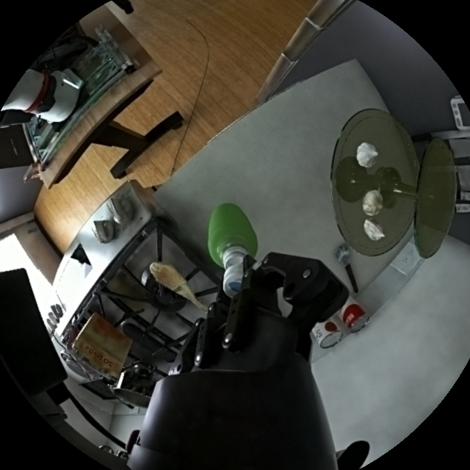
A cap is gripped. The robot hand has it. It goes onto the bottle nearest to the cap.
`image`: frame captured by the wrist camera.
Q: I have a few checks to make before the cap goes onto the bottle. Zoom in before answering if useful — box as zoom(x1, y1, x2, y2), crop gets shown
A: zoom(200, 220, 300, 320)
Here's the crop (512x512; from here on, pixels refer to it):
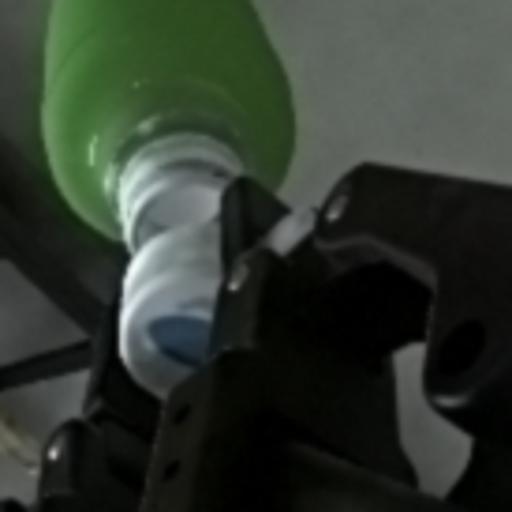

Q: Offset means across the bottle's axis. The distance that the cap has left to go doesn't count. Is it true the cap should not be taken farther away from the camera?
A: Yes

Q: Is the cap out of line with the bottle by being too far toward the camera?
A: No

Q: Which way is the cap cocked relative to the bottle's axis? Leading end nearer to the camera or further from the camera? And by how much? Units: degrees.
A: 2° further

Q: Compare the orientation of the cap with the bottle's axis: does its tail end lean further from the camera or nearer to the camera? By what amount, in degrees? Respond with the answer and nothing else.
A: 2° nearer

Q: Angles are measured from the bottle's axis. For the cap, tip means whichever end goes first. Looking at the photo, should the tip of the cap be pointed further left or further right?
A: It should be pointed further left.
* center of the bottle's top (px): (192, 236)
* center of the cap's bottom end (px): (204, 293)
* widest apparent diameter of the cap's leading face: 160 px
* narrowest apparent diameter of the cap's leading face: 135 px
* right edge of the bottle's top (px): (254, 222)
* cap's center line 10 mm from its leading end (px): (204, 323)
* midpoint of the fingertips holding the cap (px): (211, 273)
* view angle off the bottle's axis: 29°
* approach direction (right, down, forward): [-0.09, -0.32, 0.94]
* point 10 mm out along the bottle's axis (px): (197, 261)
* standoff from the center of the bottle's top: 17.9 mm
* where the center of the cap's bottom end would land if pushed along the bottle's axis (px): (193, 246)
